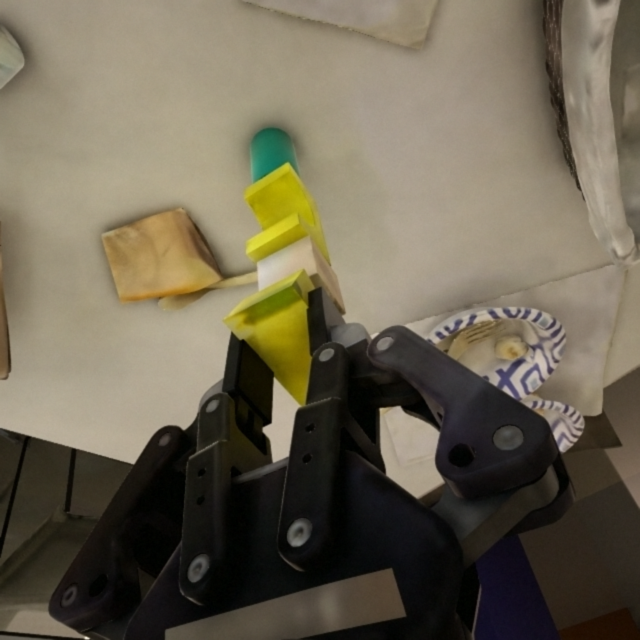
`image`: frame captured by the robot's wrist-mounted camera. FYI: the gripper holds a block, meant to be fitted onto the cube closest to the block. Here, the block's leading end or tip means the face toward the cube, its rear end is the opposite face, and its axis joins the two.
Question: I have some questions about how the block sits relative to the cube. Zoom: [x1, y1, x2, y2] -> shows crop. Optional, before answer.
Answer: [200, 250, 420, 470]
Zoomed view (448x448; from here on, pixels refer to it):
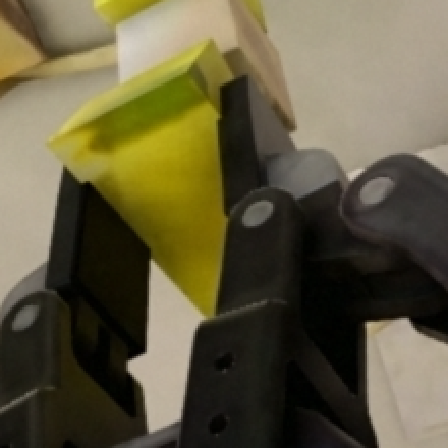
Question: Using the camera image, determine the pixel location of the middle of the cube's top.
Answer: [211, 118]
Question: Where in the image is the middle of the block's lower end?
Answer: [220, 196]
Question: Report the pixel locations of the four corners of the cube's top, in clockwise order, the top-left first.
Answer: [117, 106], [239, 44], [301, 130], [187, 185]
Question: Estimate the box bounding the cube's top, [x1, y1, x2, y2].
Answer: [117, 44, 301, 185]
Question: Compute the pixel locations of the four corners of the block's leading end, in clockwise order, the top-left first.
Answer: [88, 100], [212, 37], [349, 289], [228, 341]
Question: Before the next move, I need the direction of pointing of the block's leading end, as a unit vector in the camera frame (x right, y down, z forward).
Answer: [0.12, -0.30, 0.95]
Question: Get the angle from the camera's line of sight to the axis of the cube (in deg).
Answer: 42
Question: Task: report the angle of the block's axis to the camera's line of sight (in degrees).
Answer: 22
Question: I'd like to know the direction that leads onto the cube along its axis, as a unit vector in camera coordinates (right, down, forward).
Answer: [-0.13, -0.68, 0.72]
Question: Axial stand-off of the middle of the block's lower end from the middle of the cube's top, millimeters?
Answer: 16.6 mm
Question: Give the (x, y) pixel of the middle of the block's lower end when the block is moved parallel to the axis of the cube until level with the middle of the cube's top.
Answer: [212, 141]
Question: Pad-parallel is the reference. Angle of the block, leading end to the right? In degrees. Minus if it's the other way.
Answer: 0
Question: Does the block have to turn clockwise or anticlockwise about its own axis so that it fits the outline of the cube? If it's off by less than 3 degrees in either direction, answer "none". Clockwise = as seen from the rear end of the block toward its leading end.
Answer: none
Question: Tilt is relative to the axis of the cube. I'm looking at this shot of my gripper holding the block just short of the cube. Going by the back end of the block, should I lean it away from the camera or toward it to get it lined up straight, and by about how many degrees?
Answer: Away from the camera, 27°
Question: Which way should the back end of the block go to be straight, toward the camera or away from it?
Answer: Away from the camera, by 27°.
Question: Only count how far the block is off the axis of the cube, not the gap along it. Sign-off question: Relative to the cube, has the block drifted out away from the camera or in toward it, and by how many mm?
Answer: Out away from the camera, 6.7 mm
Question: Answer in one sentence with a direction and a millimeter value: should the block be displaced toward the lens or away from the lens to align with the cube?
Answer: It should be displaced 6.7 mm toward the lens.
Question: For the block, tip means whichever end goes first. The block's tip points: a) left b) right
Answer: b
